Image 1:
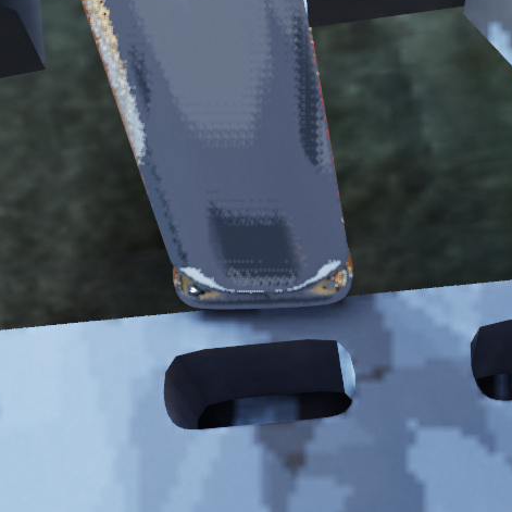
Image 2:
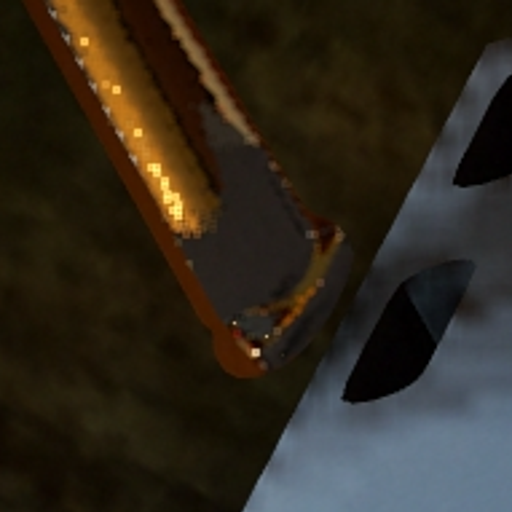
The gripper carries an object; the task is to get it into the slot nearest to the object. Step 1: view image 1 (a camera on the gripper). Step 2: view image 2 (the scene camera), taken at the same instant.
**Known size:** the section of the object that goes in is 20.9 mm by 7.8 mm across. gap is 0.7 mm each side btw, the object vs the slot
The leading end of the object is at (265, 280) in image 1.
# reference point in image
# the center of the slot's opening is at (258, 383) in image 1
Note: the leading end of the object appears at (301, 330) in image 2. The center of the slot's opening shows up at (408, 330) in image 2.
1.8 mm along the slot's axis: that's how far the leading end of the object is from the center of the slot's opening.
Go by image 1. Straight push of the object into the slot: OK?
Not yet. Roll the object 3° counterclockwise, as seen from its tail end. Move the object 4.8 mm left and 10.8 mm toward the camera. Then guide it straight in.
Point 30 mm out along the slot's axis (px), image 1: (229, 314)
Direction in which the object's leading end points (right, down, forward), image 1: [0.09, 0.43, 0.90]
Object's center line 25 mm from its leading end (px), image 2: (177, 115)
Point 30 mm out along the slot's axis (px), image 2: (259, 70)
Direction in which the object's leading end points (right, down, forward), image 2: [0.44, 0.78, 0.44]
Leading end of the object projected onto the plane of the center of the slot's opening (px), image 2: (310, 346)
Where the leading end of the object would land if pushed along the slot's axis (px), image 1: (267, 284)
